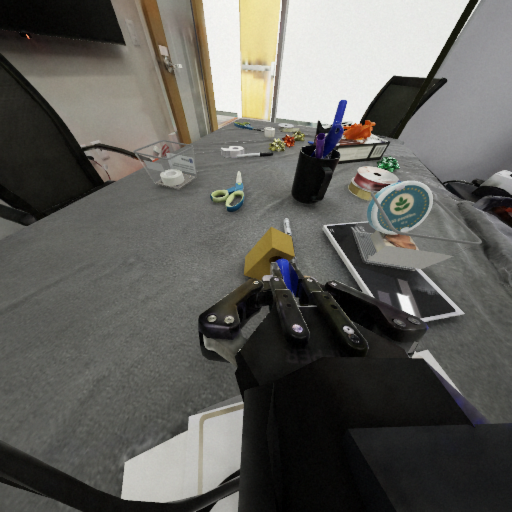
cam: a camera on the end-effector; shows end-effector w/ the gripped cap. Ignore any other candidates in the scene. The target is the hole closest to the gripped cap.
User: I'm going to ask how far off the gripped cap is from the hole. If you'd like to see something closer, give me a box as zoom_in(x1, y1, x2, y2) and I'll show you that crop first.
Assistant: zoom_in(220, 220, 320, 320)
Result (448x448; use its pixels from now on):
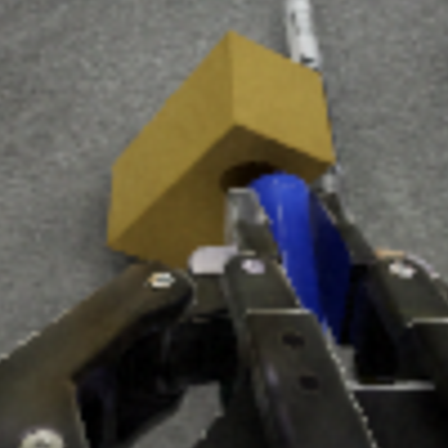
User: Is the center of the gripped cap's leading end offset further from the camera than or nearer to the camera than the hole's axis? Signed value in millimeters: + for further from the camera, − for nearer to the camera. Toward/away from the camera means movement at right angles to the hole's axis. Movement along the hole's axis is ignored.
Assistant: -3.4
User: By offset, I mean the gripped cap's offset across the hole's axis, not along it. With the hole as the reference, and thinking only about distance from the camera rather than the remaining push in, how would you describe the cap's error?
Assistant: Closer to the camera than the target
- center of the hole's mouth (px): (251, 182)
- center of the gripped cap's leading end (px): (276, 190)
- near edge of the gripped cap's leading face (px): (275, 172)
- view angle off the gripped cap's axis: 54°
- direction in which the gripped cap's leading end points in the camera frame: [0.01, -0.78, 0.63]
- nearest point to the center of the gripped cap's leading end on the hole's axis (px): (253, 199)
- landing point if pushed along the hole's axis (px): (274, 173)
